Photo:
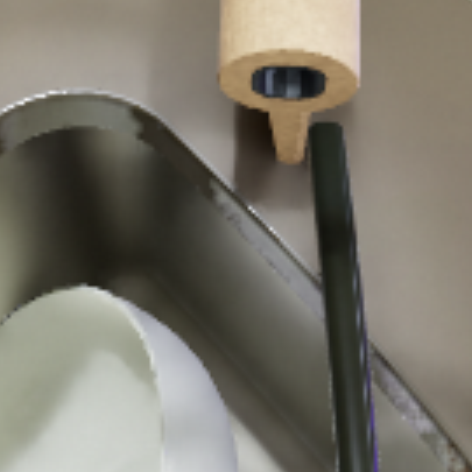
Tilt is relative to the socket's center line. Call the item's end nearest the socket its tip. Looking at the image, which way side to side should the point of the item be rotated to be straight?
Right

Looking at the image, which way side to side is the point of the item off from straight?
Left

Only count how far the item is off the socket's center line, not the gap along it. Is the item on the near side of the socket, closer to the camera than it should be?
No

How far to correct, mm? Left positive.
8 mm

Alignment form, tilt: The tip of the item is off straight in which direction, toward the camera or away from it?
The tip is off straight by 13° away from the camera.
